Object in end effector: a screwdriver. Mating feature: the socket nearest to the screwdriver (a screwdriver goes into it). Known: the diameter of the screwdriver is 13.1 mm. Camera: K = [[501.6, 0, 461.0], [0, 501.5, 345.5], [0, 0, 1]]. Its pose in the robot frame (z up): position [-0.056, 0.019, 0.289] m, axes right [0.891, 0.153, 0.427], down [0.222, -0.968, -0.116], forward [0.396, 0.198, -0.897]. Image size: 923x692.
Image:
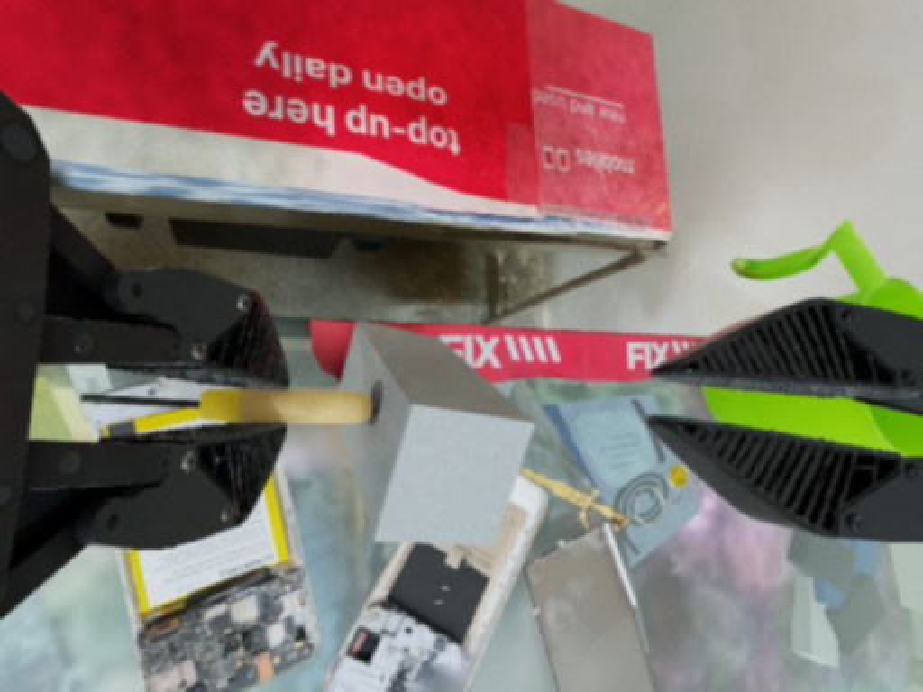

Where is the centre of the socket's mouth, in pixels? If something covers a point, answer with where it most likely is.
(374, 402)
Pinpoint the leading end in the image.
(368, 407)
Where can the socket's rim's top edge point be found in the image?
(378, 382)
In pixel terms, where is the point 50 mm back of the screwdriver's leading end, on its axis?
(236, 405)
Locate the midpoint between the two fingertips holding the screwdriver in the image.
(276, 406)
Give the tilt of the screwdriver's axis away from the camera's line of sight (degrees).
72°
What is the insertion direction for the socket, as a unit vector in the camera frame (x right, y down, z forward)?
[0.90, 0.19, 0.40]
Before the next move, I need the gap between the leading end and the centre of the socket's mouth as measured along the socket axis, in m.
0.0020 m
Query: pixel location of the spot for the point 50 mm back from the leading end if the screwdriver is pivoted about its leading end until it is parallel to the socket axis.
(238, 388)
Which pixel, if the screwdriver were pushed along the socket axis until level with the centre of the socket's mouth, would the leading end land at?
(372, 408)
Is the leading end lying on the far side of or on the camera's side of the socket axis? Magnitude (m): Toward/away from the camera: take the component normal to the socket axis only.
Hard to tell from this view: probably between 0.0040 m to the camera's side and 0.0080 m to the far side. I'd look again from closer, or from another side.
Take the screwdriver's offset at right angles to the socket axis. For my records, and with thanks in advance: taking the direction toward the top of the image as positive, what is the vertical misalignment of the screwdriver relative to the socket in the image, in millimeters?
-2.3 mm
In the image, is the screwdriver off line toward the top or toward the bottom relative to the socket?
Toward the bottom
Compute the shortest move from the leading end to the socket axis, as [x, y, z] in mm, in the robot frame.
[-0.1, 2.2, 1.8]
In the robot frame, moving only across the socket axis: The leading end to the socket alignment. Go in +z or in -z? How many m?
Can't tell exactly from this view: probably between 0.0070 m -z and 0.0050 m +z. A closer look or another angle would help.
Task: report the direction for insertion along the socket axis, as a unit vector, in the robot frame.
[1.00, 0.03, 0.00]
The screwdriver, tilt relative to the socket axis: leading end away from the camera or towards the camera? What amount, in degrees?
away, 3°
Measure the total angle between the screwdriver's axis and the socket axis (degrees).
8°
